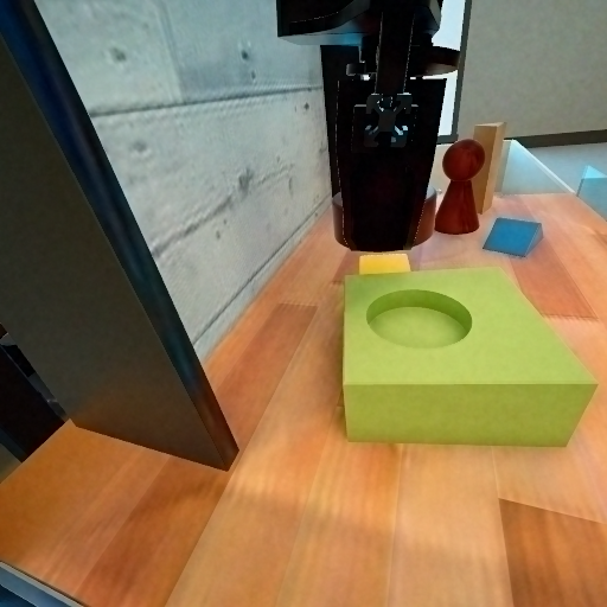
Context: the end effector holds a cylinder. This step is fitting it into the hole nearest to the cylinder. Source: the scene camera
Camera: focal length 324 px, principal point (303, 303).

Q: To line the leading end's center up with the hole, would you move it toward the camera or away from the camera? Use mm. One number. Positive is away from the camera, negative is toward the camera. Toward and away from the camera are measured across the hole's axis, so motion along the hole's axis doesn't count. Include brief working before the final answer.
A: Leading end at (382, 232), hole at (416, 315)
Gap along the axis ≈ 30.2 mm
Pushed straight in, it lands at (382, 293)
Its miss has a component of 21.0 px away from the camera
Scale that way ≈ 1.23 px/mm
Offset = 21.0 / 1.23 = 17.1 mm
Answer: -17.1

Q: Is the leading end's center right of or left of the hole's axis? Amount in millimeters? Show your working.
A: Leading end at (382, 232), hole at (416, 315)
Gap along the axis ≈ 30.2 mm
Pushed straight in, it lands at (382, 293)
Its miss has a component of 35.3 px left
Scale that way ≈ 2.32 px/mm
Offset = 35.3 / 2.32 = 15.2 mm
Answer: Left, 15.2 mm

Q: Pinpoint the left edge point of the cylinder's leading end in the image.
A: (335, 234)

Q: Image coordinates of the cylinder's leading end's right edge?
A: (433, 231)

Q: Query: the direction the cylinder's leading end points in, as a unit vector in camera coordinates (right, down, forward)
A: [0.14, 0.83, 0.54]

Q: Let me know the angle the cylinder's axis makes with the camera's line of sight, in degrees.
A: 68°

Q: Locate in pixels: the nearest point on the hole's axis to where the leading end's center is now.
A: (421, 249)
